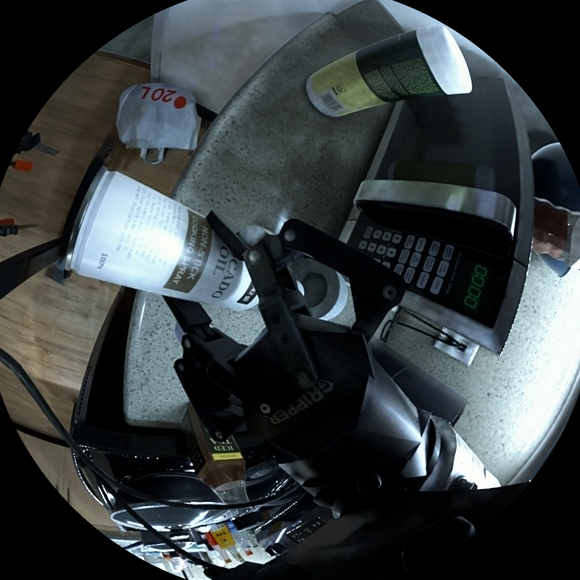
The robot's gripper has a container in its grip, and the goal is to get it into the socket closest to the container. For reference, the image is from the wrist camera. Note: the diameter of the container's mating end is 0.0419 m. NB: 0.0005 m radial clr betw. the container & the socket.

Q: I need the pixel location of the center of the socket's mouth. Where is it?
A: (308, 288)
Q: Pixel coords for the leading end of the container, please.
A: (291, 294)
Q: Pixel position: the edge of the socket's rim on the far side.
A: (291, 282)
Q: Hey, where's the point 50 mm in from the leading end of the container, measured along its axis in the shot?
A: (262, 283)
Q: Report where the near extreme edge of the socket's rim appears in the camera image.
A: (326, 294)
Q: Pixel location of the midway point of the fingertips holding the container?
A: (190, 251)
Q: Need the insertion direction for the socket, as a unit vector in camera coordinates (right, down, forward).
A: [0.42, 0.14, 0.89]
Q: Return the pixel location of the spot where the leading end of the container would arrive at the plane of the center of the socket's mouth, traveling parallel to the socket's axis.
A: (295, 295)
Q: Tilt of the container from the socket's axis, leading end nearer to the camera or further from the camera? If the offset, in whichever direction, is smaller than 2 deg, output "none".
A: nearer
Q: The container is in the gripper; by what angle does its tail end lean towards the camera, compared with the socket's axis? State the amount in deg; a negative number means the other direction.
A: -7
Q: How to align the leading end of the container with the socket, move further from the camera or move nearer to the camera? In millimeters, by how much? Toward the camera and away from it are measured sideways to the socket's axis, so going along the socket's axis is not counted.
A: nearer, 12 mm
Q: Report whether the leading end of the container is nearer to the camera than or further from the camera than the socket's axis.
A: further
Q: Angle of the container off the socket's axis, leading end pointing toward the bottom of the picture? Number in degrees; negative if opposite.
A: 1
